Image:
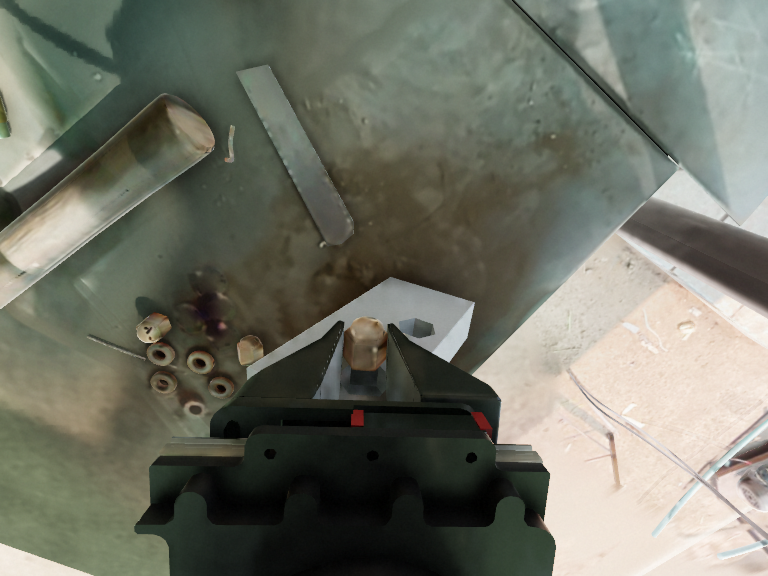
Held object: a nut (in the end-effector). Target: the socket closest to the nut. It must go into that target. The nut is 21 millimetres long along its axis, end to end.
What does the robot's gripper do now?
Tilt the nut's rear end 5 deg away from the viewer, pivoting on its leading end. Move the nut 5.2 mm toward the viewer. Then push it straight in.
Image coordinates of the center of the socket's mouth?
(364, 378)
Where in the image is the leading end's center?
(364, 359)
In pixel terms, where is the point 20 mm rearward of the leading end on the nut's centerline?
(367, 322)
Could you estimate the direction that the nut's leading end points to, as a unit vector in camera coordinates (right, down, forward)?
[-0.10, 0.86, 0.49]
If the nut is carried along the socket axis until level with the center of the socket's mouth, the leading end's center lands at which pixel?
(363, 371)
